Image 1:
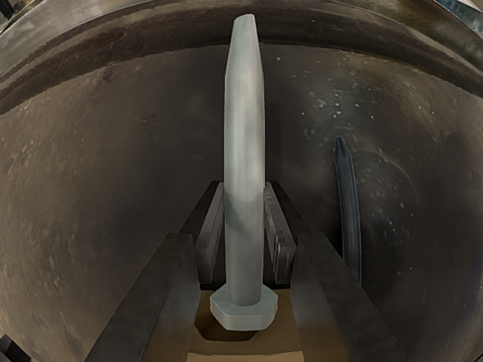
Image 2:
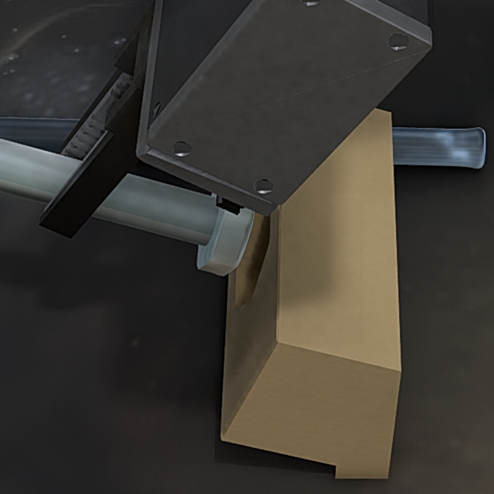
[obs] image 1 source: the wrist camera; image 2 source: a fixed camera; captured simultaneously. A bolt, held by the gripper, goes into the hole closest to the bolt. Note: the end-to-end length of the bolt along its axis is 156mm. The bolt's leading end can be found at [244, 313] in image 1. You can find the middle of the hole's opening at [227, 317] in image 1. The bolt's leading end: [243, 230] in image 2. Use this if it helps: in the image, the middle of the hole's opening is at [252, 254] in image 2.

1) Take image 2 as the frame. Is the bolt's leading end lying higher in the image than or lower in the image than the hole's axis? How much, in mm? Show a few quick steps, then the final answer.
Leading end at [243, 230], hole at [252, 254]
Gap along the axis ≈ 3.7 mm
Pushed straight in, it lands at [253, 233]
Its miss has a component of 20.5 px toward the top of the picture
Scale that way ≈ 2.85 px/mm
Offset = 20.5 / 2.85 = 7.2 mm
Answer: higher, 7.2 mm
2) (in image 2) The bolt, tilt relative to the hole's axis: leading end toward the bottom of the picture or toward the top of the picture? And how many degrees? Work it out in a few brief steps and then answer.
Leading end at [243, 230]
50 mm back along its center line: [107, 194]
If it were straight, that would be at [106, 196]
The difference has a component of 2.2 px toward the top of the picture
At about 2.9 px/mm, that's 2.2 / 2.9 = 0.8 mm
Its back end leans asin(0.8 / 50) = 1° that way, so its leading end points toward the bottom of the picture
Answer: down, 1°
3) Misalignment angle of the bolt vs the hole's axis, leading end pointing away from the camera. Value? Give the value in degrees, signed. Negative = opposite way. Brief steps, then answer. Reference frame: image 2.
If it were straight, the bolt would be seen about 77° from end-on
It's seen about 78° from end-on
Its back end leans 78 - 77 = 1° further from the camera, so its leading end points nearer to the camera
Answer: -1
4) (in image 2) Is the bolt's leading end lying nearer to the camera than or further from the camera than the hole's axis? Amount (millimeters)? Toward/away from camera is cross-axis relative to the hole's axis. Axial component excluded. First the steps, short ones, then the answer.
Image 2: leading end at [243, 230], hole at [252, 254]
Image 1: leading end at [244, 313], hole at [227, 317]
Let g be the gap along the axis, d the offset away from image 2's camera, and s the offset downward in image 2
s ≈ -7.2 mm
In image 2 it looks 5.0 mm out along the axis: 0.97 g + 0.23 d = 5.0
In image 1 it looks 9.1 mm across the axis (right is positive): 0.75 d - 0.66 s = 9.1
Solving: g = 3.8 mm, d = 5.8 mm
Answer: further, 5.8 mm
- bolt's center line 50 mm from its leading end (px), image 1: [244, 227]
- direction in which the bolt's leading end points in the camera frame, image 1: [0.00, 1.00, 0.07]
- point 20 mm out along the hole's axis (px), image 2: [198, 240]
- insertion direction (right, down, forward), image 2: [0.95, 0.24, 0.22]
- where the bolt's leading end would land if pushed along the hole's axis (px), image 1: [244, 318]
